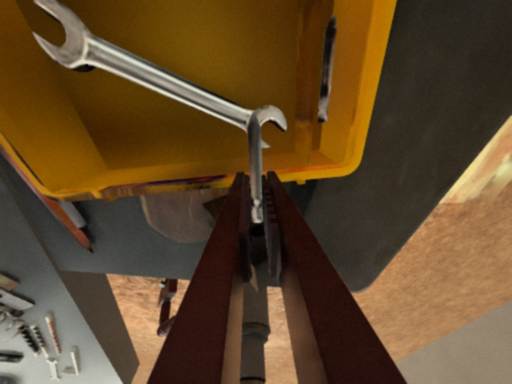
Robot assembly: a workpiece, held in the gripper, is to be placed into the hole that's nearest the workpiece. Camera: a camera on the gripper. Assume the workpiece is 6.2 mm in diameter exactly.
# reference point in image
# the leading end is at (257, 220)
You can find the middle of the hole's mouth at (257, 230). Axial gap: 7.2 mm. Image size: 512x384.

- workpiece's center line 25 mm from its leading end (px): (255, 175)
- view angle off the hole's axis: 49°
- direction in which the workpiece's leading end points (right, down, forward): [0.04, 0.96, 0.27]
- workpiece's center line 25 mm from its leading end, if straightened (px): (252, 178)
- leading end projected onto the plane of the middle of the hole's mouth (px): (258, 231)
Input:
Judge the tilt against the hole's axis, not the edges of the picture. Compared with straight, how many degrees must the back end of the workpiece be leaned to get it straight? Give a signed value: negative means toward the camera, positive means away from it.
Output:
-11°
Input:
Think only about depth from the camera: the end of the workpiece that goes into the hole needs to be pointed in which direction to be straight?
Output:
Away from the camera
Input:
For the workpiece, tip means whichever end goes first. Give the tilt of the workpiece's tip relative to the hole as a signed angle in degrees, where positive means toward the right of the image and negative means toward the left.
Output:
-4°
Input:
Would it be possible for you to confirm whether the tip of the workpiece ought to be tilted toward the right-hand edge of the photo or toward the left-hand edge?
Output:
It ought to be tilted toward the right-hand edge.
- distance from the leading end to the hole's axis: 0.7 mm
